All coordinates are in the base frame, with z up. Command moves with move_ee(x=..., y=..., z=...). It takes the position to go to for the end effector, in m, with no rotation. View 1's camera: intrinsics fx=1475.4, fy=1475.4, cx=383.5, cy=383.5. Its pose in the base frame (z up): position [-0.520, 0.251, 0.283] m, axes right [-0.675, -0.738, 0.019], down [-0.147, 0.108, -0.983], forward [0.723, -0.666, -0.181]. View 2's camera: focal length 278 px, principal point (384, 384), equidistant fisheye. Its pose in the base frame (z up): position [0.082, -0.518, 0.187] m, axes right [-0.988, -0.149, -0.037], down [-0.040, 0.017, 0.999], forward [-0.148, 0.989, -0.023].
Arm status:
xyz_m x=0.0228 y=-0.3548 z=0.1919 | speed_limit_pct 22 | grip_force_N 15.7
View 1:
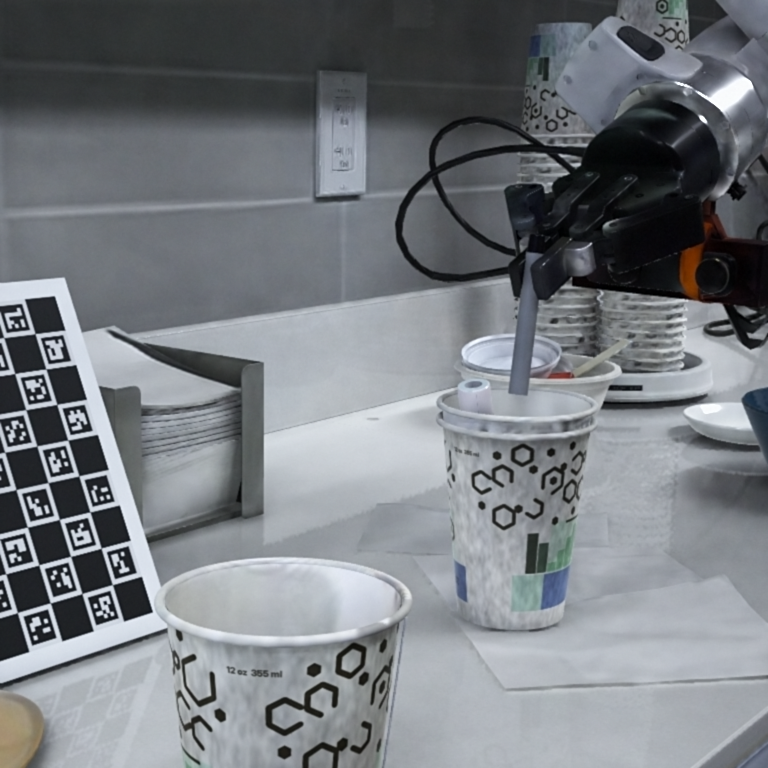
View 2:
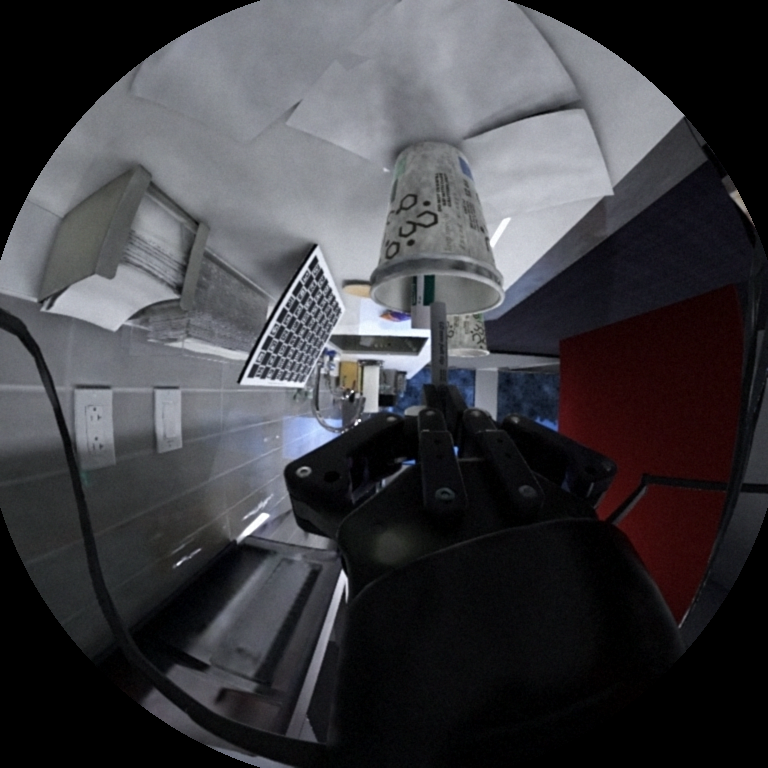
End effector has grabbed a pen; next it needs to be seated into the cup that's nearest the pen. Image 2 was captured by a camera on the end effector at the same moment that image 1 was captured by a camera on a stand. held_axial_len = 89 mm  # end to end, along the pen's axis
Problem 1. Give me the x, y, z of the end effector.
x=0.0228 y=-0.3548 z=0.1919
